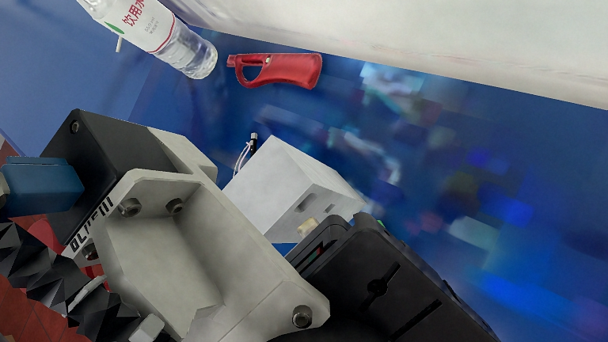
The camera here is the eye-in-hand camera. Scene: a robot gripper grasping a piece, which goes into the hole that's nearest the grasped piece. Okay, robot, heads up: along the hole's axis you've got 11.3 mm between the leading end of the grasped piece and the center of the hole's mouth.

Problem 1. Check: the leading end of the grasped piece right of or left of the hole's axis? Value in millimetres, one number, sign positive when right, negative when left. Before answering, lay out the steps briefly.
Leading end at (305, 223), hole at (306, 203)
Gap along the axis ≈ 11.3 mm
Pushed straight in, it lands at (295, 210)
Its miss has a component of 13.2 px left
Scale that way ≈ 1.45 px/mm
Offset = 13.2 / 1.45 = 9.1 mm
Final answer: -9.1

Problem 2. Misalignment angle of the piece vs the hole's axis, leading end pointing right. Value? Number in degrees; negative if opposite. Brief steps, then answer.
Leading end at (305, 223)
10 mm back along its center line: (313, 234)
If it were straight, that would be at (314, 234)
The difference has a component of 0.3 px left
At about 1.54 px/mm, that's 0.3 / 1.54 = 0.2 mm
Its back end leans asin(0.2 / 10) = 1° that way, so its leading end points right
Final answer: 1

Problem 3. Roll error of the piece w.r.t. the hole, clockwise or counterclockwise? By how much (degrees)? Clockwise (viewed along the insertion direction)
Clockwise, 10 degrees

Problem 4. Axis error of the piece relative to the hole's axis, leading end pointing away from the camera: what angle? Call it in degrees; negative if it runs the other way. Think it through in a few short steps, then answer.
If it were straight, the piece would be seen about 70° from end-on
It's seen about 71° from end-on
Its back end leans 71 - 70 = 1° away from the camera, so its leading end points toward the camera
Final answer: -1
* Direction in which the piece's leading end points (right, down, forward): [-0.57, -0.69, 0.45]
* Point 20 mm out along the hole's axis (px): (324, 224)
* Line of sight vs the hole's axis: 68 degrees
